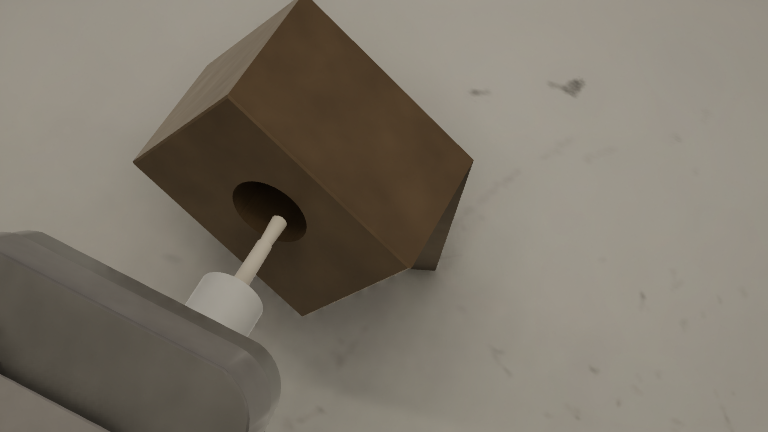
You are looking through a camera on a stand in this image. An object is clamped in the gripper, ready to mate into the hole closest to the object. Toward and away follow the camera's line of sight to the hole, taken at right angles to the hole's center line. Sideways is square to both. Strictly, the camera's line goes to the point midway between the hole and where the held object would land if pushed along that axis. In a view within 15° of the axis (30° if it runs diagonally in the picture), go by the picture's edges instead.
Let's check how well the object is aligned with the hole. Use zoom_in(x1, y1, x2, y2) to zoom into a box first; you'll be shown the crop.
zoom_in(180, 150, 380, 350)
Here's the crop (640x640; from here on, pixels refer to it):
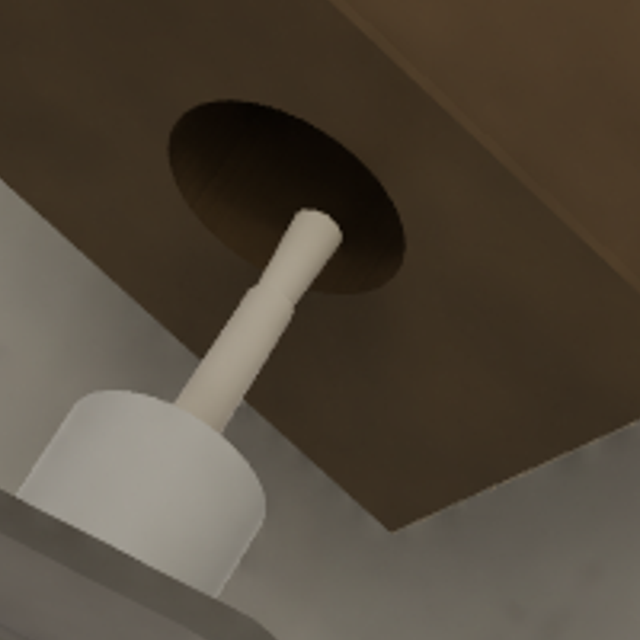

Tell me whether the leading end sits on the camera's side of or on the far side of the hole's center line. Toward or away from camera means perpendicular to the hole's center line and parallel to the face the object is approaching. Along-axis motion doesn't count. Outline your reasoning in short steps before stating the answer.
Leading end at (324, 218), hole at (285, 198)
Gap along the axis ≈ 2.2 mm
Pushed straight in, it lands at (338, 197)
Its miss has a component of 30.3 px towards the camera
Scale that way ≈ 7.72 px/mm
Offset = 30.3 / 7.72 = 3.9 mm
Answer: camera's side

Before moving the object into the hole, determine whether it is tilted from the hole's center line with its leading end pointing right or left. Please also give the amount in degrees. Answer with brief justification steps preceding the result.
Leading end at (324, 218)
30 mm back along its center line: (131, 522)
If it were straight, that would be at (125, 516)
The difference has a component of 8.0 px right
At about 14.5 px/mm, that's 8.0 / 14.5 = 0.6 mm
Its tail end leans asin(0.6 / 30) = 1° that way, so its leading end points left
Answer: 1° left

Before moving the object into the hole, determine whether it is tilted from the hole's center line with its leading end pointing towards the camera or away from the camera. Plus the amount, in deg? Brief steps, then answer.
If it were straight, the object would be seen about 56° from end-on
It's seen about 56° from end-on
Its tail end leans 56 - 56 = 0°
Answer: 0°
